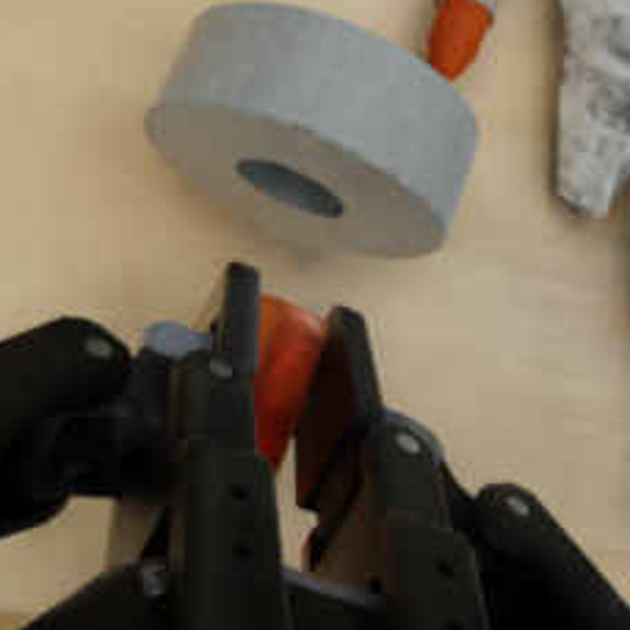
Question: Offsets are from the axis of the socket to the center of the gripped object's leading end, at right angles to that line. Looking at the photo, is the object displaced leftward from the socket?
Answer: No

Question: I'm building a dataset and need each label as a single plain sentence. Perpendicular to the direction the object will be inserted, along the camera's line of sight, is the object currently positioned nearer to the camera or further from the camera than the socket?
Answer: It is positioned further from the camera.
